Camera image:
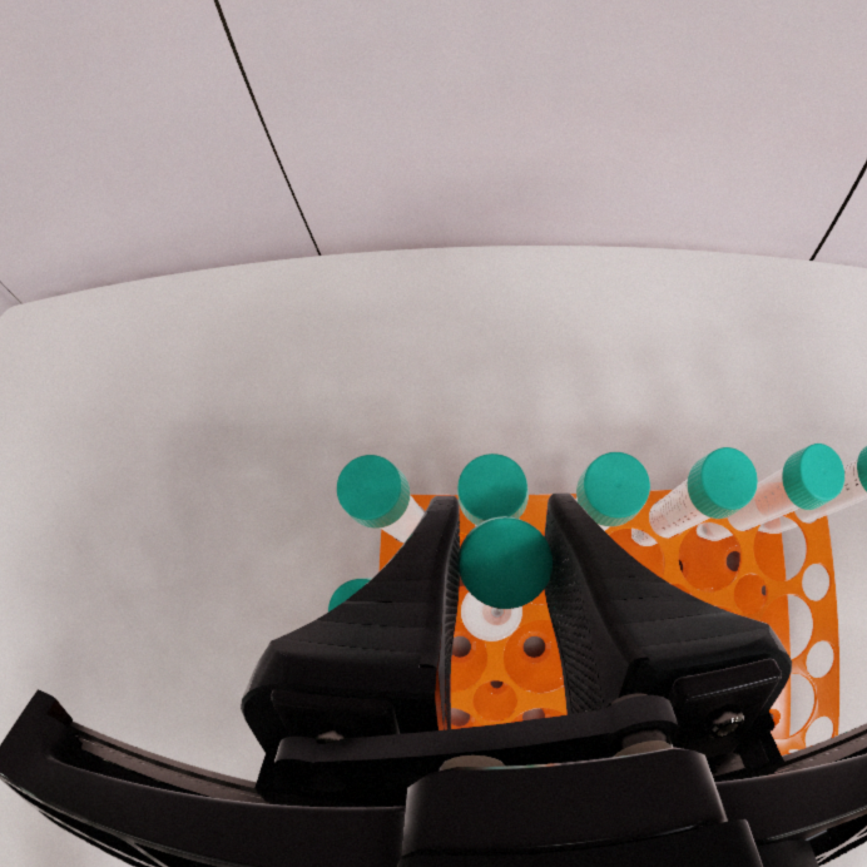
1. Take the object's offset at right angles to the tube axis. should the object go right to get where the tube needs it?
no

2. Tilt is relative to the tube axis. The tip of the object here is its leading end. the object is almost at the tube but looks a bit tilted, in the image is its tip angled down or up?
its tip is angled up.

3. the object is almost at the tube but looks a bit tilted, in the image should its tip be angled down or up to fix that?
its tip should be angled down.

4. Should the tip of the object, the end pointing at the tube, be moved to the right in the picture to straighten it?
Yes

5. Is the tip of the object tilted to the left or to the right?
The tip is tilted to the left.

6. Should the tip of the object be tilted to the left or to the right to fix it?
The tip should be tilted to the right.

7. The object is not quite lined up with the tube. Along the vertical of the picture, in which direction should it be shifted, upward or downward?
Downward

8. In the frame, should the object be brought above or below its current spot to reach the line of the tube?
Below

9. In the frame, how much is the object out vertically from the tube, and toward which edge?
11.8 mm, toward the top edge
